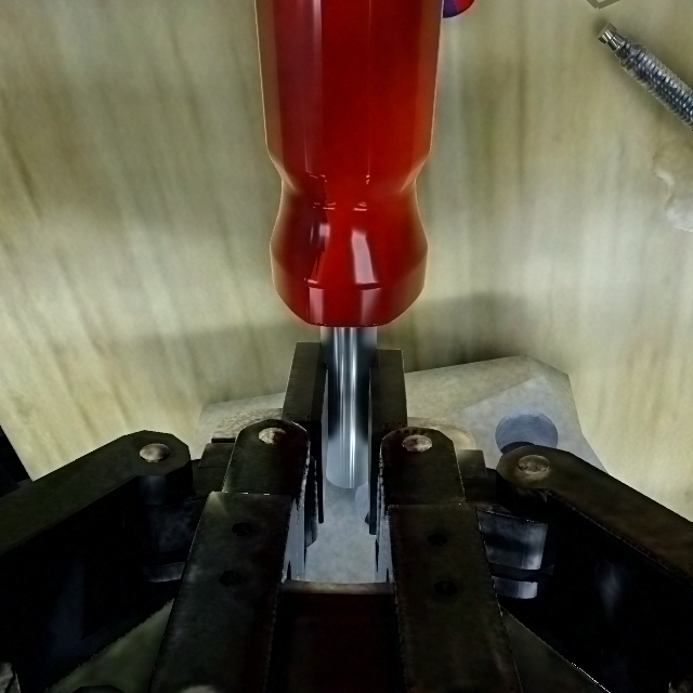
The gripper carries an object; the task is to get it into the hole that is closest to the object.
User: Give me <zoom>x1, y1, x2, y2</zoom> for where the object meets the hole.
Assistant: <zoom>250, 330, 480, 560</zoom>
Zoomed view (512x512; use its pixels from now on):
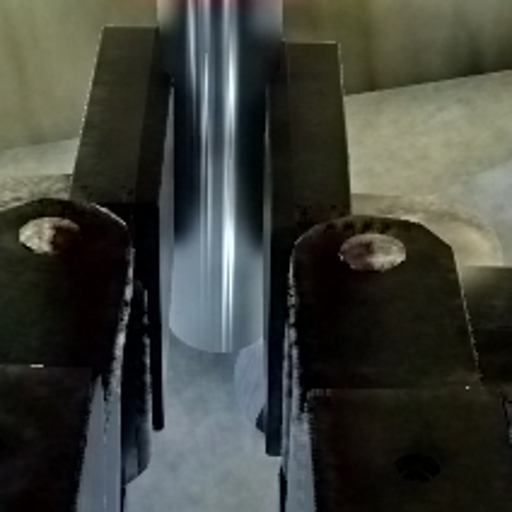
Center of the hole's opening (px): x=303, y=376
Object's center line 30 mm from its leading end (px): x=219, y=93
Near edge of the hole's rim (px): x=323, y=441
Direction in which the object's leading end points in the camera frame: [0.00, 0.78, 0.62]
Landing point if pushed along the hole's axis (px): x=223, y=325
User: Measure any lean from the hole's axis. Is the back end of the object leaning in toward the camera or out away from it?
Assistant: away
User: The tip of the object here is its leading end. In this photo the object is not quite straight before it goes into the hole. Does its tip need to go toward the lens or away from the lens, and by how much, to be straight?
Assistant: Away from the lens, 17°
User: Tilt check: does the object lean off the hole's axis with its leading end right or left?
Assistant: Left
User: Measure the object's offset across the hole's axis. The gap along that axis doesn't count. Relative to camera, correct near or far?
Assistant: Near
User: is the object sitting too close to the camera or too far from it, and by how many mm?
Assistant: too far from the camera, 7.9 mm
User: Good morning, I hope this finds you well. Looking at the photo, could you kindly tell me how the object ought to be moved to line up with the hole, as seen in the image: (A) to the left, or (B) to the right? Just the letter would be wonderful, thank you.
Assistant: B
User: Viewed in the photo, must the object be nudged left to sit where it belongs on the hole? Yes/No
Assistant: No
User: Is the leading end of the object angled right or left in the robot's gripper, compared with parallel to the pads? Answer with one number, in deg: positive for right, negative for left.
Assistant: 1
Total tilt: 21°
